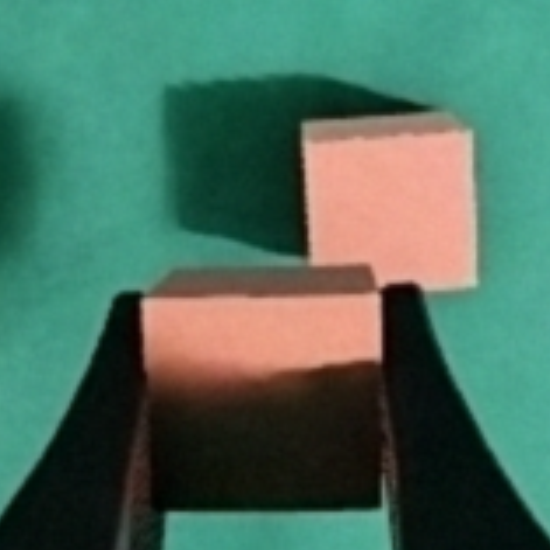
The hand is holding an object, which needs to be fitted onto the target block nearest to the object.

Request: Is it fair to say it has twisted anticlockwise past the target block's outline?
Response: No

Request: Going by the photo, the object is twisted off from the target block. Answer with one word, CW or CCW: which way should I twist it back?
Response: CCW

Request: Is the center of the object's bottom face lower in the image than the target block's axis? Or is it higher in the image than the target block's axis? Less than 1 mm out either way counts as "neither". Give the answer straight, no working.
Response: Lower

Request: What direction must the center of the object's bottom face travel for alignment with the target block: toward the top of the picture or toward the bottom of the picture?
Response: Up

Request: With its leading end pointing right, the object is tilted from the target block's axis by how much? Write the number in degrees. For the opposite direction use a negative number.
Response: 2

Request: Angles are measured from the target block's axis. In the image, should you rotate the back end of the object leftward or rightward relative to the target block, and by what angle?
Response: Rightward, 2°

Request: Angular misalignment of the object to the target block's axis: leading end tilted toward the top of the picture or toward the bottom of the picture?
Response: Down

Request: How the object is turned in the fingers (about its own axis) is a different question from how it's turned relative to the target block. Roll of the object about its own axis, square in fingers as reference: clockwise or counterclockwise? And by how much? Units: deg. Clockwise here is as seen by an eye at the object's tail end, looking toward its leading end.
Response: Clockwise, 1°

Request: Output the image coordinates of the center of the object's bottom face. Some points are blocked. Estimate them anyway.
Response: [274, 359]

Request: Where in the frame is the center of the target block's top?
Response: [391, 216]

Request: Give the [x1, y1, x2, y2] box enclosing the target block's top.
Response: [301, 129, 478, 300]

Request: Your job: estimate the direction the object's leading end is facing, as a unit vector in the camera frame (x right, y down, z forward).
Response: [0.07, 0.09, 0.99]

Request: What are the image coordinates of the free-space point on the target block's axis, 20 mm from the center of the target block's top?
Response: [402, 242]

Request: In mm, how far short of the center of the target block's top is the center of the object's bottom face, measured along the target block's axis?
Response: Can't tell exactly when looking along the axis: about 20 to 41 mm. A side view would settle it.

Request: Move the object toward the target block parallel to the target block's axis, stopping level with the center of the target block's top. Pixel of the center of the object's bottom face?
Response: [277, 298]
